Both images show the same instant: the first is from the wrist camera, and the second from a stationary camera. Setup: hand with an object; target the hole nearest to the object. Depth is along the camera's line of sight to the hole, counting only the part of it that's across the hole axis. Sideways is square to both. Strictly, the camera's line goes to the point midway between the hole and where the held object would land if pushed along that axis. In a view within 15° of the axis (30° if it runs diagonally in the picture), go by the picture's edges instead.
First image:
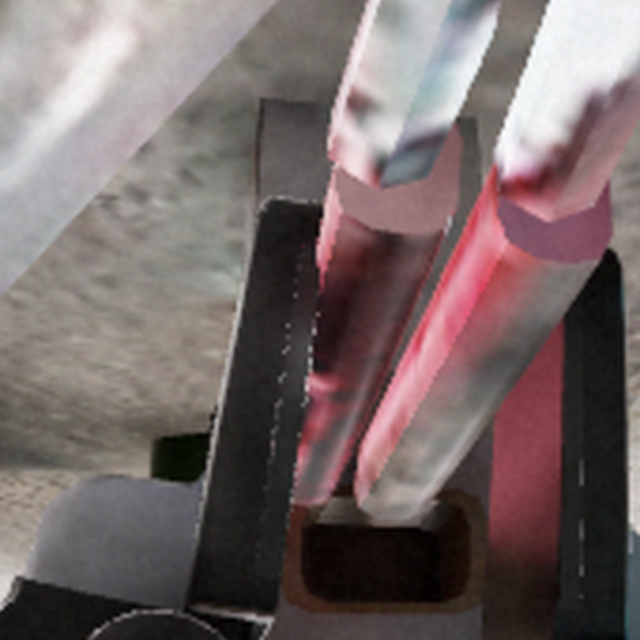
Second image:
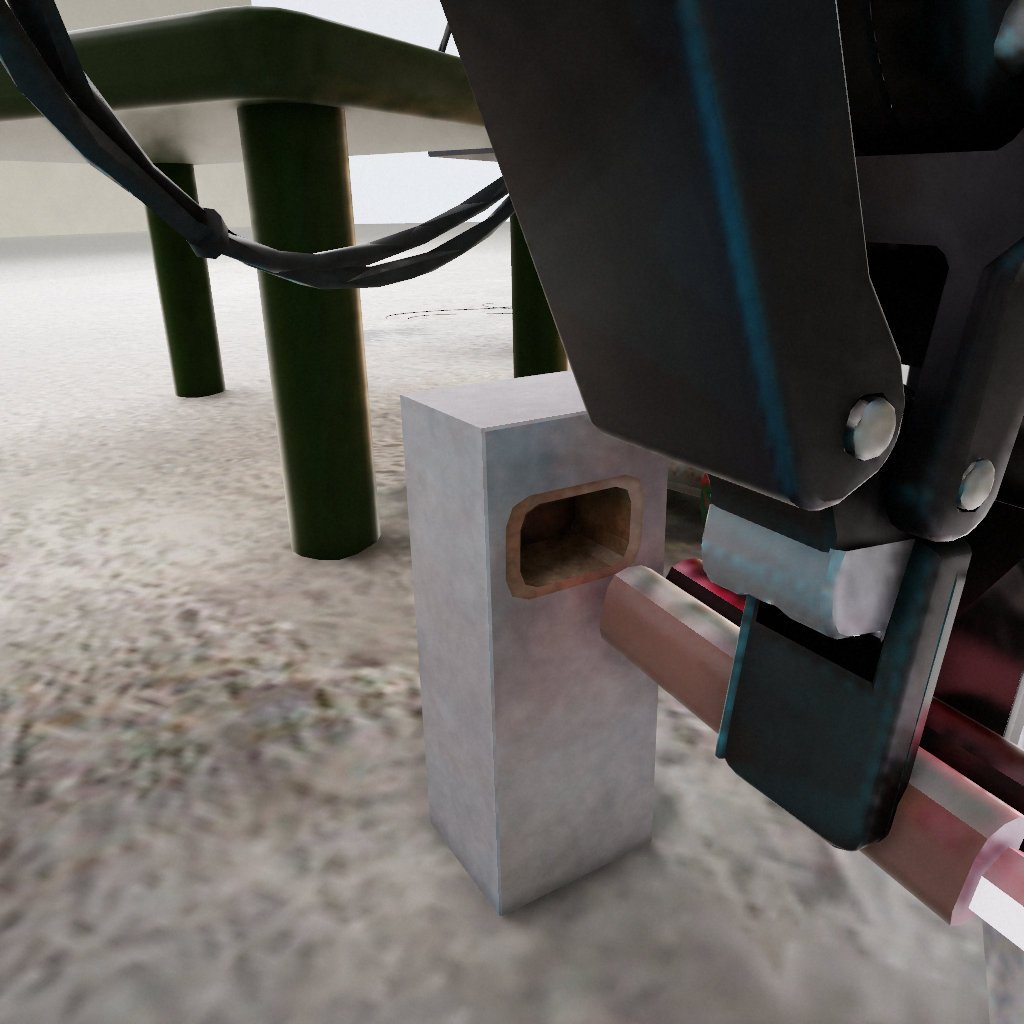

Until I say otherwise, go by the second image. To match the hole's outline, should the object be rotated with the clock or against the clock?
against
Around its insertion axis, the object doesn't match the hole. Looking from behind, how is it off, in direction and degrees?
Clockwise by 6.9°
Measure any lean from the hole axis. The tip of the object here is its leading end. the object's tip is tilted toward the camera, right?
yes
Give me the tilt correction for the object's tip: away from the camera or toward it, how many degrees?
Away from the camera, 2.4°
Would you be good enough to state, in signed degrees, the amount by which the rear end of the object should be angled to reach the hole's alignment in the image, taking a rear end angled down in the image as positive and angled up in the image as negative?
-4.3°
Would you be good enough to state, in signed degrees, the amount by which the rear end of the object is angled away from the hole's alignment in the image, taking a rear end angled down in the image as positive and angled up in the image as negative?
+4.3°
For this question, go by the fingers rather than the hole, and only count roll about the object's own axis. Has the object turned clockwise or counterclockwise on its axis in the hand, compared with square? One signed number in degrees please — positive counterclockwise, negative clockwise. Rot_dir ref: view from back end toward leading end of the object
-0.3
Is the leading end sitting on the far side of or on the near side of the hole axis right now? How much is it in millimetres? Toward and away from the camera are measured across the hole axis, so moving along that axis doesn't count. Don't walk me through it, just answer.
10.9 mm to the far side
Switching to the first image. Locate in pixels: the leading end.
(349,465)
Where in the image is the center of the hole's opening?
(386,550)
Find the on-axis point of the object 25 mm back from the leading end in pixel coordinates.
(387,384)
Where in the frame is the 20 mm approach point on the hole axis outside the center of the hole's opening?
(418,518)
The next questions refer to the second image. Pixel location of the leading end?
(653,598)
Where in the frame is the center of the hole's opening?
(577,536)
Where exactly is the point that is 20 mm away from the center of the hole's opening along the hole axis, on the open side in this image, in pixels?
(652,576)
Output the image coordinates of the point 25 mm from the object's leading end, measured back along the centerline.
(762,675)
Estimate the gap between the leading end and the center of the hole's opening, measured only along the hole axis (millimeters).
12.4
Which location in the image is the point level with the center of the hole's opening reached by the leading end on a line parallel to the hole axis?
(609,573)
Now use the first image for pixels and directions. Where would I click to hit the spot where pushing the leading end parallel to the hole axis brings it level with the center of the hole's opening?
(335,488)
